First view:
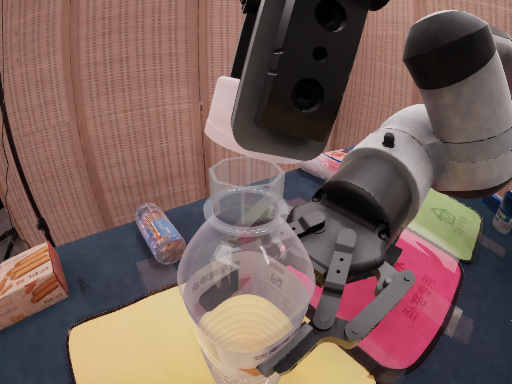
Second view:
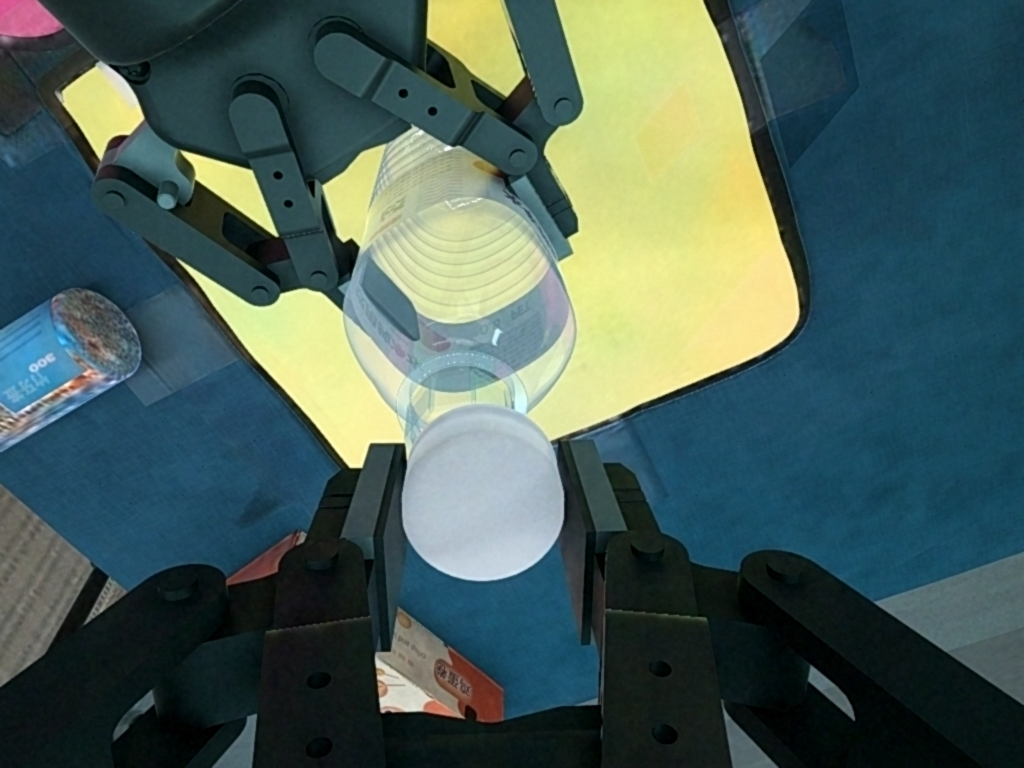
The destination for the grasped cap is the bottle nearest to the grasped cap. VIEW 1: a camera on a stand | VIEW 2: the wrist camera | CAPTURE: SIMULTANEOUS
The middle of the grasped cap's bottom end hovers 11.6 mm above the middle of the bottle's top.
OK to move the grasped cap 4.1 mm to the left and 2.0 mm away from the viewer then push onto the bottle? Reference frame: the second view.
No. Tilt the grasped cap's back end 14° away from the viewer, pivoting on its leading end. Then make that move, and guide it straight on.
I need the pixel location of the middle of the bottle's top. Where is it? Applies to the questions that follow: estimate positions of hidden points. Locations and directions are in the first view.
(246, 170)
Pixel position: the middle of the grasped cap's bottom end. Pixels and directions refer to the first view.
(255, 141)
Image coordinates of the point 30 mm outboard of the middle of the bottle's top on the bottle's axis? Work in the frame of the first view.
(248, 81)
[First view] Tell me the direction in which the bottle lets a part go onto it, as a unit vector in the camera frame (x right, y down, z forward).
[-0.03, 0.87, 0.50]
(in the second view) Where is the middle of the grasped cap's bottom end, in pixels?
(482, 473)
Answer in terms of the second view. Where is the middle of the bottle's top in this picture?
(463, 447)
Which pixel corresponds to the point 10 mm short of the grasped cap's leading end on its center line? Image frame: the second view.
(482, 495)
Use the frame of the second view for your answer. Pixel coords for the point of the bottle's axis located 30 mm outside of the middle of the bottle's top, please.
(463, 543)
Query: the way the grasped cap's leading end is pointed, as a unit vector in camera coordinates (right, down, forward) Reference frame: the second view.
[-0.05, -0.32, 0.95]
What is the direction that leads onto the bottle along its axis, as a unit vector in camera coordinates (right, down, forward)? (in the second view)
[-0.05, -0.55, 0.84]
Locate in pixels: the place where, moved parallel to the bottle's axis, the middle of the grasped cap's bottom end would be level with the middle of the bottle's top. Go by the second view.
(481, 440)
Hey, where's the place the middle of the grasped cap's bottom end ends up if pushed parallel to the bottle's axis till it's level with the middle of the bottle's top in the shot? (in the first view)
(254, 175)
